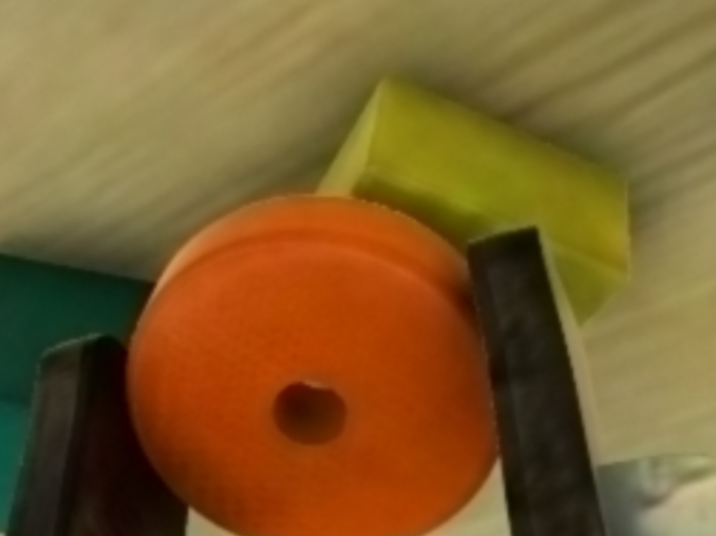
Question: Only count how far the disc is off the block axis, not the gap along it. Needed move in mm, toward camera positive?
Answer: -5 mm
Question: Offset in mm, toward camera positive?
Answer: 5 mm
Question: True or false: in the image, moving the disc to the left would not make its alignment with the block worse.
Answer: False
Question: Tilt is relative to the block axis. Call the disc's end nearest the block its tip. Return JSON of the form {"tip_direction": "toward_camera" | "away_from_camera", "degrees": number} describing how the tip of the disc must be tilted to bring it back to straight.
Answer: {"tip_direction": "toward_camera", "degrees": 19.1}
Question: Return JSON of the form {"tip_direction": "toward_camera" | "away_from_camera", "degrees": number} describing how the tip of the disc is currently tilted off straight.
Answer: {"tip_direction": "away_from_camera", "degrees": 19.1}
